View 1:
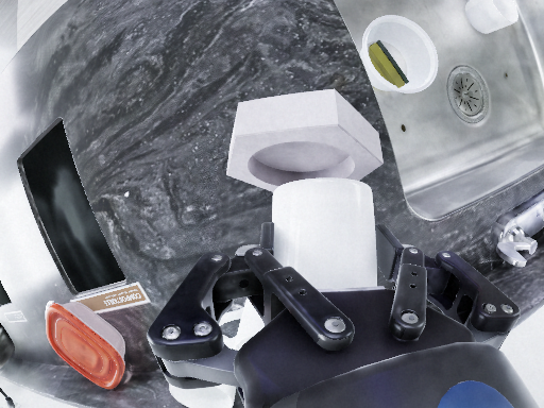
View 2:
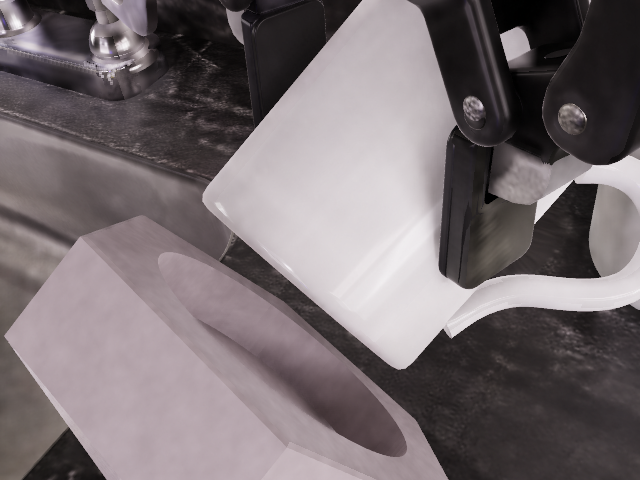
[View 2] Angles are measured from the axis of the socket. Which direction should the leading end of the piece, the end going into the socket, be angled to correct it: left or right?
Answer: right

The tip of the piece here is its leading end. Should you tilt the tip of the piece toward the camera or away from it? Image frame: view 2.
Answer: away

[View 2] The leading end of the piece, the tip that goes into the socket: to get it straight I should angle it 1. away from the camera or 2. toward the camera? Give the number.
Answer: 1

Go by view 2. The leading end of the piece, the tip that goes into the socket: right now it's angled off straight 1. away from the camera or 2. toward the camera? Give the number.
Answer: 2

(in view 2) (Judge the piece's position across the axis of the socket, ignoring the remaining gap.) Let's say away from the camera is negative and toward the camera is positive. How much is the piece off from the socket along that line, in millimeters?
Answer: -17.1 mm

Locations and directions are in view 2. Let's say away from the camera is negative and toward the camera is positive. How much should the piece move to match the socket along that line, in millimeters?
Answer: +17.1 mm

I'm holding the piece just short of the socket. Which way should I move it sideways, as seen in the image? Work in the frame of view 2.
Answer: Right.
